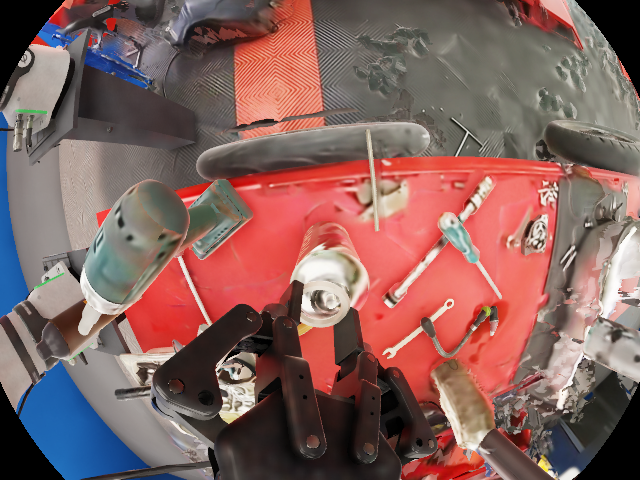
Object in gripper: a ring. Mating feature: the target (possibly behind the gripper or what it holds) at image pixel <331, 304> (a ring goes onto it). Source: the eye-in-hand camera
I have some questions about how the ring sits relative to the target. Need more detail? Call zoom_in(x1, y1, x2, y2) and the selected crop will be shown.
zoom_in(250, 260, 350, 360)
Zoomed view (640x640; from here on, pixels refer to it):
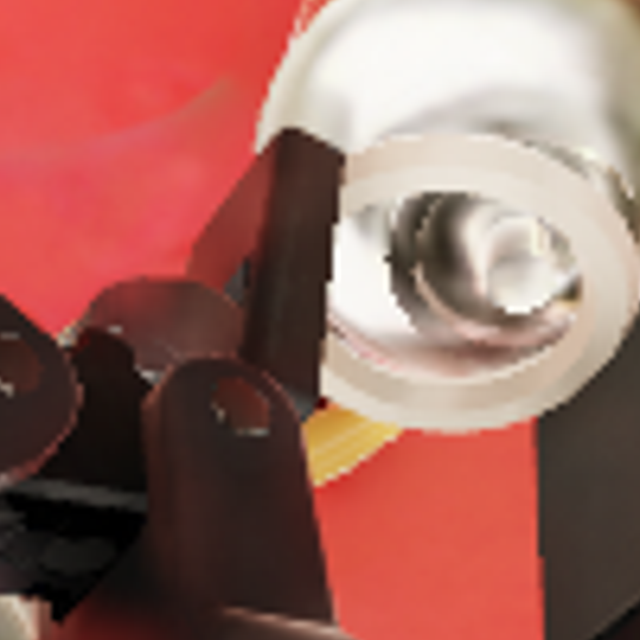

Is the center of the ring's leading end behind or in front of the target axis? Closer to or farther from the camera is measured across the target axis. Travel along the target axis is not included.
in front

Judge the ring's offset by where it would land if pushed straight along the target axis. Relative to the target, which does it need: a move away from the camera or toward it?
away

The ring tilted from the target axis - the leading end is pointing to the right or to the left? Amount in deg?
1° right

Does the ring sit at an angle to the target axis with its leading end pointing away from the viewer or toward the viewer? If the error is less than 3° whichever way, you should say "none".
toward
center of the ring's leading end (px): [446, 274]
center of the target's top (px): [519, 282]
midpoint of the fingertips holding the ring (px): [444, 277]
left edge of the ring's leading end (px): [262, 274]
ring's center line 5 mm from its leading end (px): [445, 305]
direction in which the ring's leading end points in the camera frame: [0.02, -0.45, 0.89]
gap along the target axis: 5.8 mm
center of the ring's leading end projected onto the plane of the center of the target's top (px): [447, 249]
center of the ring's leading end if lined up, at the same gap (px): [521, 308]
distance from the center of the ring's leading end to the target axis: 9.1 mm
